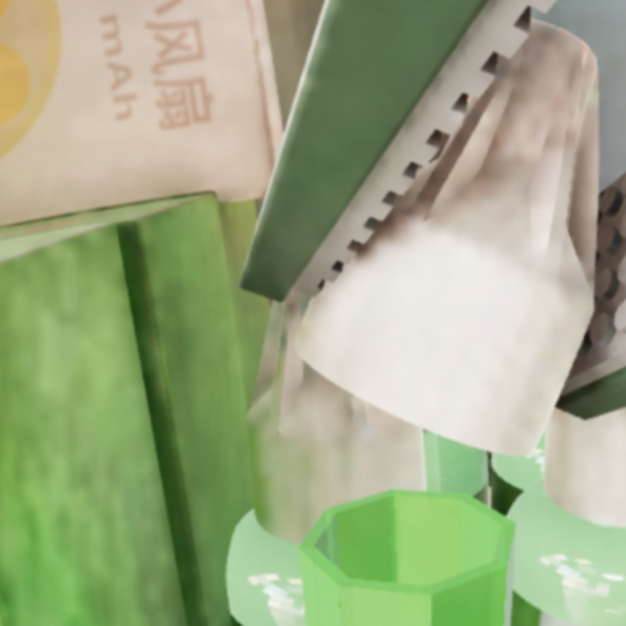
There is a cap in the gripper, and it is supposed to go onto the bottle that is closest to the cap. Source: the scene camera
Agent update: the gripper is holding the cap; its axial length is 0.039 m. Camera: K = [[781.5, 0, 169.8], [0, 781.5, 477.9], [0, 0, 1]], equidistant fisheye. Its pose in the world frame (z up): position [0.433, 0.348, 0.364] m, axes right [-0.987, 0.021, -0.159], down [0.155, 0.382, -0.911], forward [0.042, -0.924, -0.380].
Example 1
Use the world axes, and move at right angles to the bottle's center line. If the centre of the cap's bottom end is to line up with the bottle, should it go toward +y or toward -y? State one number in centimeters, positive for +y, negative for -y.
0.9
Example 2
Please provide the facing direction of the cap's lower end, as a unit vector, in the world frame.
[0.44, -0.06, -0.89]
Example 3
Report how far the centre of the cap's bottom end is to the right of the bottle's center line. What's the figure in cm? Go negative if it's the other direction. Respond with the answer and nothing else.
0.1
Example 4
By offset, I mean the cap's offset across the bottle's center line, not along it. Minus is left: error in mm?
1 mm
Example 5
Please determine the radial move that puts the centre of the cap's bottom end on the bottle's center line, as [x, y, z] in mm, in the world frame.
[3.9, 8.9, 0.0]
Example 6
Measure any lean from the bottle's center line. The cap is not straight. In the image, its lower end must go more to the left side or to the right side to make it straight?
right
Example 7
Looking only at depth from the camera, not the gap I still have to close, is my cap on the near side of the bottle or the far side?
It's on the far side.
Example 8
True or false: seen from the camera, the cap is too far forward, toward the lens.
False
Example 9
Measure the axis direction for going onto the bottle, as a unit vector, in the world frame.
[0.00, 0.00, -1.00]
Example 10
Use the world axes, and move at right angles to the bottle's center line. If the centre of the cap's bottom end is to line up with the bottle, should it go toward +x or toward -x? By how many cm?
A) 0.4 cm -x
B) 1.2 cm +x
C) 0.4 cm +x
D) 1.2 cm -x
C
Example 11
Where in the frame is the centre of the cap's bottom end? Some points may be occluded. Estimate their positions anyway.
(415, 393)
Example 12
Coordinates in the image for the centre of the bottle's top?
(410, 535)
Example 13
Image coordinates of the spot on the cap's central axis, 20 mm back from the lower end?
(489, 210)
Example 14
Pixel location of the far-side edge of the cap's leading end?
(409, 365)
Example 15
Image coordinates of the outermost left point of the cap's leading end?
(293, 343)
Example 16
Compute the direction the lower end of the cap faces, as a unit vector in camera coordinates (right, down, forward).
[-0.30, 0.86, 0.41]
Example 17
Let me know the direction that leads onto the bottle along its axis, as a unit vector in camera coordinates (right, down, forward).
[0.16, 0.91, 0.38]
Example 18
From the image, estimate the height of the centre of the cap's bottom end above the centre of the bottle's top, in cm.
1.1 cm
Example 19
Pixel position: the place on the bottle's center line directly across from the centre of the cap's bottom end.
(405, 427)
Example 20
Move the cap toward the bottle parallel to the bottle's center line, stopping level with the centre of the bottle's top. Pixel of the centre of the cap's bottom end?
(419, 492)
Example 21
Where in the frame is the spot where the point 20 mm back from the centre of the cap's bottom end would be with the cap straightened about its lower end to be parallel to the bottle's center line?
(398, 196)
